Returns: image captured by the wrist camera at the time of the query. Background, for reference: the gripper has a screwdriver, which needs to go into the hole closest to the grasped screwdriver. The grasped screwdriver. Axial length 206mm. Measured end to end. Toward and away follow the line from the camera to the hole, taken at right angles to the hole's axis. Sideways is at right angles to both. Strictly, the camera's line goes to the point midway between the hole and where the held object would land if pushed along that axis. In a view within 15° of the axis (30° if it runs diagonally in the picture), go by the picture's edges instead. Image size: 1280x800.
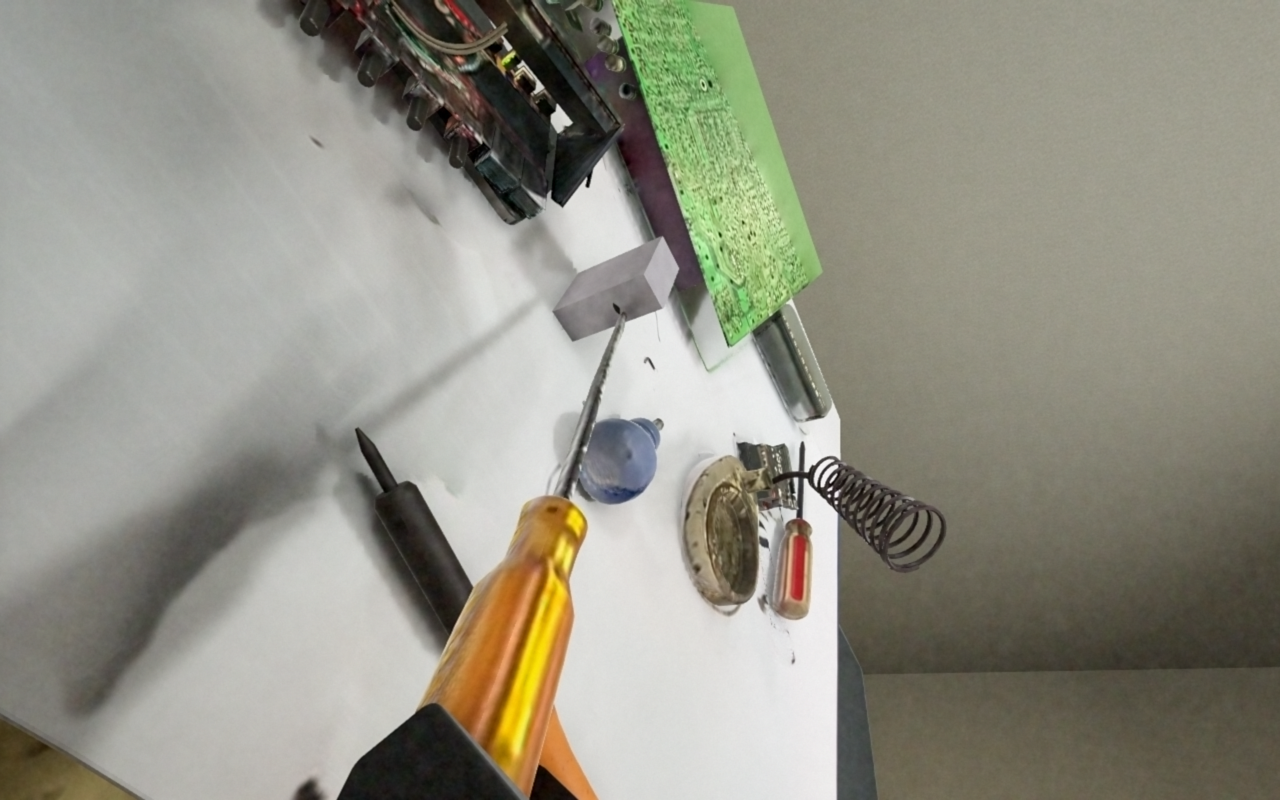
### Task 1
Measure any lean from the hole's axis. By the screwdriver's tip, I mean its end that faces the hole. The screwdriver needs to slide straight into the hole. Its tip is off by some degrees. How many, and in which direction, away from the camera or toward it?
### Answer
9 degrees, away from the camera.

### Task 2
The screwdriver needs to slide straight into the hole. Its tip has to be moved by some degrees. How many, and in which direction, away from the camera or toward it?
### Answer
9 degrees, toward the camera.

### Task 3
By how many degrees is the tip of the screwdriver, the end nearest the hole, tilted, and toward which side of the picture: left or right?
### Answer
2° to the left

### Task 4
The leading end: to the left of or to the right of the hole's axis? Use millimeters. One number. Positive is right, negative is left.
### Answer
4

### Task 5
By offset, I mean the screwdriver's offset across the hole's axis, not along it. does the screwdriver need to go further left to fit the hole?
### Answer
yes

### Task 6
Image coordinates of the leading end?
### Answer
(625, 313)

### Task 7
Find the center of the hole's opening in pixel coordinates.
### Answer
(616, 308)

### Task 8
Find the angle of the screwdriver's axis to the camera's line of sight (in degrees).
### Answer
25

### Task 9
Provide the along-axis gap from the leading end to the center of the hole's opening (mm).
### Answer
0

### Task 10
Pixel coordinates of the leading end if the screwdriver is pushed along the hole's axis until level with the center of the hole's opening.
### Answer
(625, 312)
